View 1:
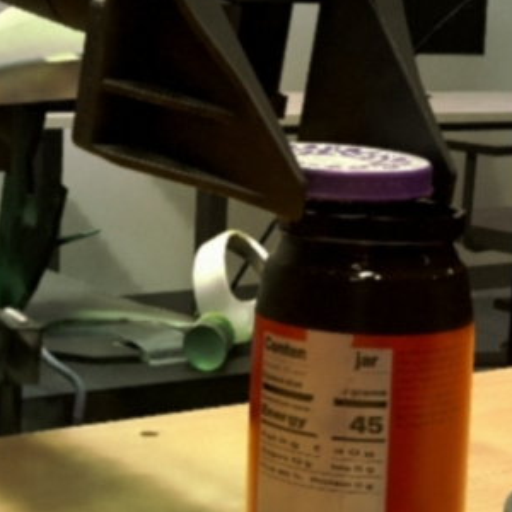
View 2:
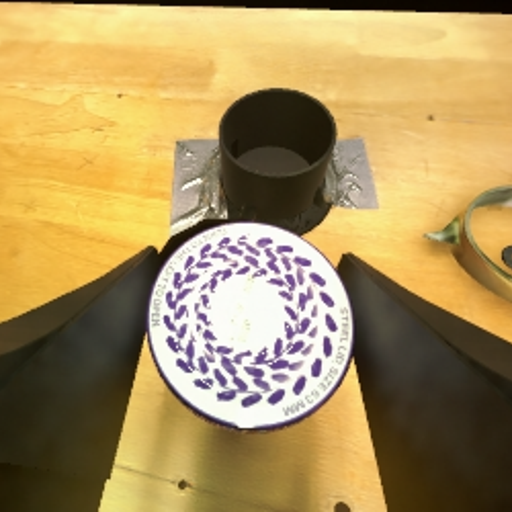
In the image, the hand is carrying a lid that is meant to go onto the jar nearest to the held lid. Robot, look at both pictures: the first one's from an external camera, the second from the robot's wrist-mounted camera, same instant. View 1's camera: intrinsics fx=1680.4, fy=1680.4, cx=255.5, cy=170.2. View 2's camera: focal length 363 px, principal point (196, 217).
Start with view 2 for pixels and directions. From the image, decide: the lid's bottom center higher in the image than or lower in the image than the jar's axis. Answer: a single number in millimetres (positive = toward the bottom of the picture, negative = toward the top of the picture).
12
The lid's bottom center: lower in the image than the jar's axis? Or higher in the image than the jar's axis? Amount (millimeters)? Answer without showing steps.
lower, 12 mm
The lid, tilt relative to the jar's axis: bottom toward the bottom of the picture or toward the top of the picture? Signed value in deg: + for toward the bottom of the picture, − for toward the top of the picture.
2
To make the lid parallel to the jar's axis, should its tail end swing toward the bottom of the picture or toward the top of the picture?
down
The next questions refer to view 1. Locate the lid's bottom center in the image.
(329, 184)
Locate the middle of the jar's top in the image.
(371, 206)
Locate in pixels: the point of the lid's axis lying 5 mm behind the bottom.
(330, 169)
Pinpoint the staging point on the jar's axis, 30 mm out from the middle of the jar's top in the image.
(376, 113)
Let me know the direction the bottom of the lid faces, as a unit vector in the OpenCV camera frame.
[-0.06, 0.99, 0.14]
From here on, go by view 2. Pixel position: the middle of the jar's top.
(224, 289)
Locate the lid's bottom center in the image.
(246, 318)
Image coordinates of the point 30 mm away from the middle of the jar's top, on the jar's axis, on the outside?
(220, 259)
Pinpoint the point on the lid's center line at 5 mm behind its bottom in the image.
(246, 314)
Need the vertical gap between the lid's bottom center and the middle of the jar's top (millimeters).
6 mm
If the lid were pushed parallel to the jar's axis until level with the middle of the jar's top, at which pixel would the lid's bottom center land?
(246, 322)
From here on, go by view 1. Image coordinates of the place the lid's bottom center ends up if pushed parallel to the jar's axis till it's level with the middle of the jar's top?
(328, 203)
